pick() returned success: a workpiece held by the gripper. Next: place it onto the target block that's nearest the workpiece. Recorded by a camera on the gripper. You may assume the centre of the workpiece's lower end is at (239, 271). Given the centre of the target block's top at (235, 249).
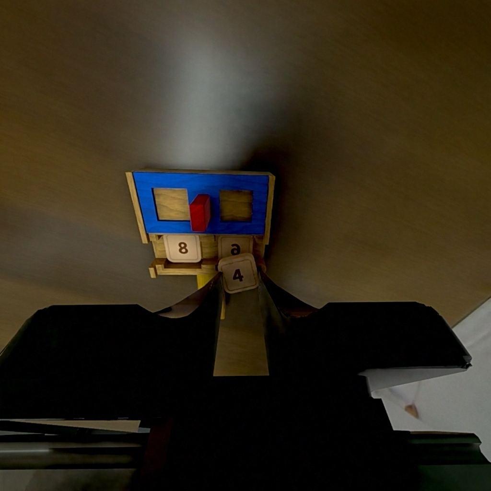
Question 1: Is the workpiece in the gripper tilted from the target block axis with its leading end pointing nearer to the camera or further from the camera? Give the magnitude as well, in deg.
further, 10°
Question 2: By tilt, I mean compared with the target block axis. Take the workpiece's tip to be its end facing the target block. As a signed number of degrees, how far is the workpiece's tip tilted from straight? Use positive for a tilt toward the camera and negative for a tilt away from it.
-10°
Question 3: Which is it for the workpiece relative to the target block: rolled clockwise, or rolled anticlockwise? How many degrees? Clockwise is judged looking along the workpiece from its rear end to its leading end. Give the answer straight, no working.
anticlockwise, 15°
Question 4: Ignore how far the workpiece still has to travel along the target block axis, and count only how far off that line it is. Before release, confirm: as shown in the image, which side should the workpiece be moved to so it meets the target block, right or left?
Left
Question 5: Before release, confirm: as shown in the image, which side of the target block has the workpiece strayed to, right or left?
Right
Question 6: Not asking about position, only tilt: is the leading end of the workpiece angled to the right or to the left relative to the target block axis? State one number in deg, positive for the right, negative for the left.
1
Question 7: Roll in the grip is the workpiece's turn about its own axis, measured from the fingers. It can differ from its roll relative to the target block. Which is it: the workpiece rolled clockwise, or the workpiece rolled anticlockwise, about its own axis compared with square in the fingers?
anticlockwise
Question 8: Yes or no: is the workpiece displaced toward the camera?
No
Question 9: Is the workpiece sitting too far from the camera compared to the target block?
Yes
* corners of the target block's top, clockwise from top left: (216, 233), (253, 233), (252, 264), (218, 264)
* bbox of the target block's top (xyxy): [216, 233, 253, 264]
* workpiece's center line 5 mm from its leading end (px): (239, 273)
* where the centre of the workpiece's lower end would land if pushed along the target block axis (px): (238, 264)
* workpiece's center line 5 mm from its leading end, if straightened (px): (239, 274)
